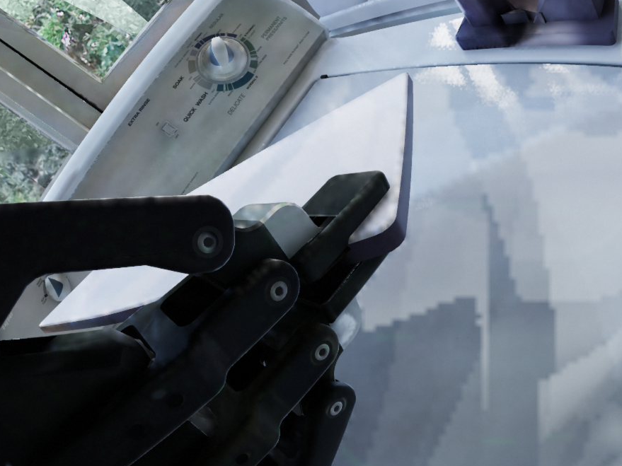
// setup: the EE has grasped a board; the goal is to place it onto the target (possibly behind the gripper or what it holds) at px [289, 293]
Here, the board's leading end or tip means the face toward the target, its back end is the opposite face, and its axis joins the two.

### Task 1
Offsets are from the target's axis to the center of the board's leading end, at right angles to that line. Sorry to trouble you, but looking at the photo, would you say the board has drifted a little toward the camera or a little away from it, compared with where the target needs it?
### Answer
away

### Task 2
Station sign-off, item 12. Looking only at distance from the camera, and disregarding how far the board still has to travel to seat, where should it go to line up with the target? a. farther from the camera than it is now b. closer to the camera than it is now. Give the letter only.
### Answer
b

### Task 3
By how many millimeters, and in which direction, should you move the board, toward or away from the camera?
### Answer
5.6 mm toward the camera

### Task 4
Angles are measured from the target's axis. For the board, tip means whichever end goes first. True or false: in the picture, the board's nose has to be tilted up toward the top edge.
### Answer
True

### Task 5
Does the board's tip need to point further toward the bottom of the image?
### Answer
No

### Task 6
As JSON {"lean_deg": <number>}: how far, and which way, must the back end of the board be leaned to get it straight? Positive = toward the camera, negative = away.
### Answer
{"lean_deg": 8}

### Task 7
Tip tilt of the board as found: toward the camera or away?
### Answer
As found, the tip is tilted 8° toward the camera.

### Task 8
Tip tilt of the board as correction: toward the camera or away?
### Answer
As correction, the tip should be tilted 8° away from the camera.
